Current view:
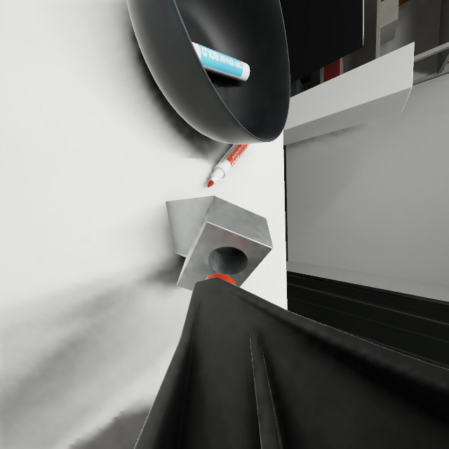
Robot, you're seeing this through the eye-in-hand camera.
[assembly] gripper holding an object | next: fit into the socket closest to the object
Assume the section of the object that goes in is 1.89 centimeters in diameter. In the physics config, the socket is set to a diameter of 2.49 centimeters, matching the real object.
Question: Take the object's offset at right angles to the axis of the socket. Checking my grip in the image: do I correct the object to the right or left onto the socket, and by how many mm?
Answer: Right, 2.9 mm
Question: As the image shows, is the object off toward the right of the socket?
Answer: No
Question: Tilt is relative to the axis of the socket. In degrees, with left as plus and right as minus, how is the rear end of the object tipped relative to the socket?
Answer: +6°
